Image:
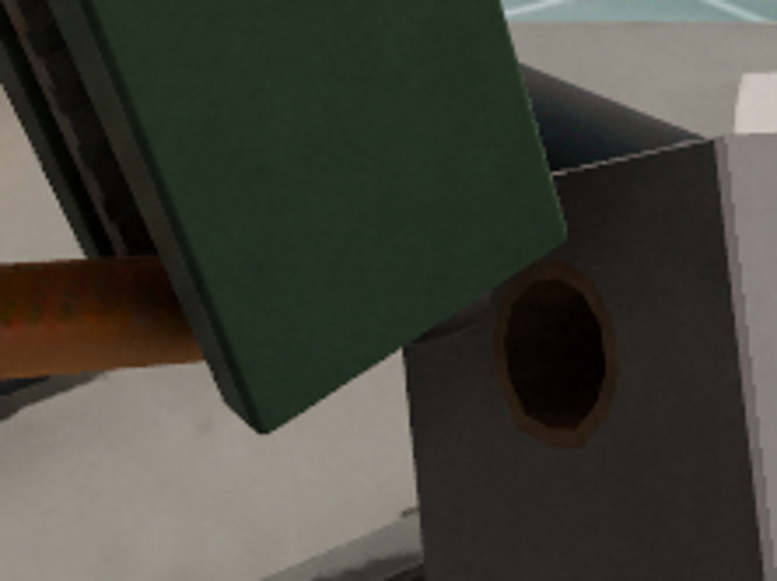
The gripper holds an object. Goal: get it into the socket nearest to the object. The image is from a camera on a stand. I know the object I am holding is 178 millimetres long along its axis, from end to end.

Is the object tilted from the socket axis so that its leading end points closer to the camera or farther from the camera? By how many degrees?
0°
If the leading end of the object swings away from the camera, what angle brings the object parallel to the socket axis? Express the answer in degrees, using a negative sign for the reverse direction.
0
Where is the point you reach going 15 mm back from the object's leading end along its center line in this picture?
(269, 299)
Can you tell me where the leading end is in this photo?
(465, 287)
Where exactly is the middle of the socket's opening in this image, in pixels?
(553, 354)
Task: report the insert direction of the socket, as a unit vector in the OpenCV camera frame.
[0.84, -0.03, 0.55]
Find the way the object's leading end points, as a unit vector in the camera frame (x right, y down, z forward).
[0.84, -0.02, 0.54]
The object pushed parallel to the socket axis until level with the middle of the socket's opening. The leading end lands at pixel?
(544, 281)
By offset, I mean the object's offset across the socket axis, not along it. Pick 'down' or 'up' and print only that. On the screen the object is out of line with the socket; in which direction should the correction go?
down
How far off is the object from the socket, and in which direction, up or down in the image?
5.0 mm up
